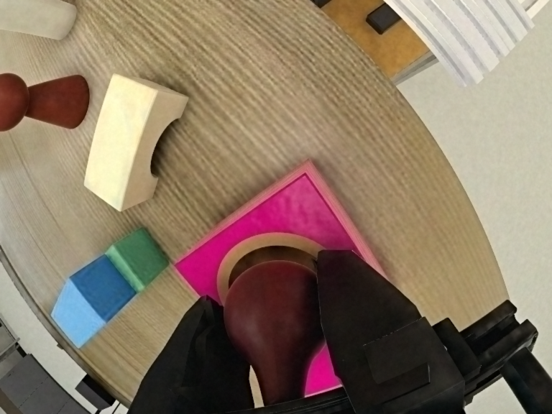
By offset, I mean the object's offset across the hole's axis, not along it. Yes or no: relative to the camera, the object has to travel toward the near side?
No
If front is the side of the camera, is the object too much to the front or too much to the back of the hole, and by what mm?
Too much to the front, 3 mm.
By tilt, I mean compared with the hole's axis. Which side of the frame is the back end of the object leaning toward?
Right
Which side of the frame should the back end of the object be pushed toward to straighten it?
Left
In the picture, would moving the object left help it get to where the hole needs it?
No
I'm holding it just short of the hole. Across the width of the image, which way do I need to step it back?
To the right.
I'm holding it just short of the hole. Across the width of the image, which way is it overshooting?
To the left.
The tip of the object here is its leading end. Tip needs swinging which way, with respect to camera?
Away from the camera.
